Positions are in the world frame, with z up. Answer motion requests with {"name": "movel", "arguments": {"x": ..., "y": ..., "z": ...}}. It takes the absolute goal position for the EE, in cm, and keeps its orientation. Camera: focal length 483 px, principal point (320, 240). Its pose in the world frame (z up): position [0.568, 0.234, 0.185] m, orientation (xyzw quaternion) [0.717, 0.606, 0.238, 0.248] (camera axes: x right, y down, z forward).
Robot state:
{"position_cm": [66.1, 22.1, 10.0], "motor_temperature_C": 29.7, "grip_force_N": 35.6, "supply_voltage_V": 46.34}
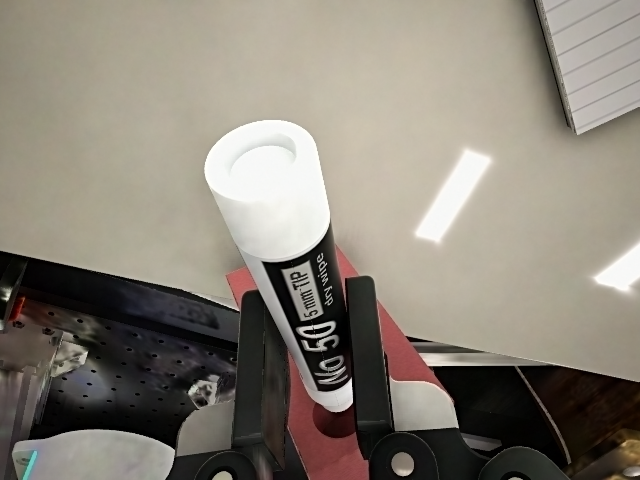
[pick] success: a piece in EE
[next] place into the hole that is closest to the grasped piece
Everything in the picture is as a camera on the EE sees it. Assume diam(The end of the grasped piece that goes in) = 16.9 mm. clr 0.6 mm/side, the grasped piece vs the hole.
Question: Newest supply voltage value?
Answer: 46.34 V
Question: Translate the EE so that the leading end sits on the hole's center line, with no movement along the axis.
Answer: {"name": "movel", "arguments": {"x": 66.1, "y": 22.0, "z": 10.1}}
